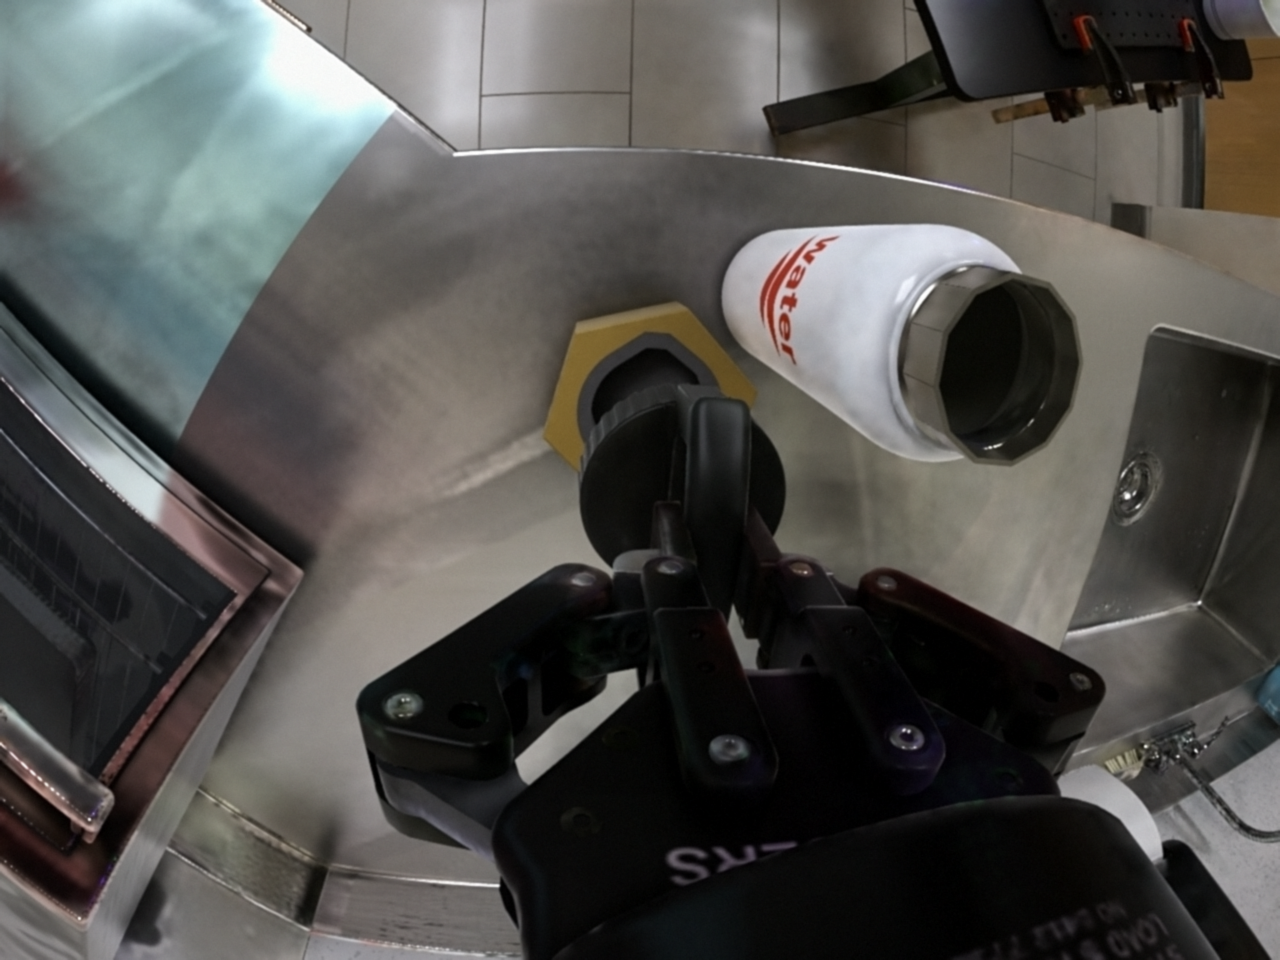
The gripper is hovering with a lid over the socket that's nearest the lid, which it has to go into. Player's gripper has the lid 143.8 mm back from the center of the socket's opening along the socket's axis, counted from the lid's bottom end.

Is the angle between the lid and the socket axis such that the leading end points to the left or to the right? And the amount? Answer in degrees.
0 deg

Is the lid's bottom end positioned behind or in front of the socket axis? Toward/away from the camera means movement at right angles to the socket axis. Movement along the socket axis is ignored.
In front

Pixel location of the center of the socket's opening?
(651, 414)

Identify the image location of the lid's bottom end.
(676, 478)

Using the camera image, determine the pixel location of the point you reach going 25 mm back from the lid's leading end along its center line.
(687, 507)

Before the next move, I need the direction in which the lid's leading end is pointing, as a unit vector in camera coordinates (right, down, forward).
[-0.09, -0.37, 0.93]

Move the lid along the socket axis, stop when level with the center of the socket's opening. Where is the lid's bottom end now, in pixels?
(642, 386)

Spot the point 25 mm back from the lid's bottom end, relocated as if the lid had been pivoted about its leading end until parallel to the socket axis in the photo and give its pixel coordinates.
(686, 507)
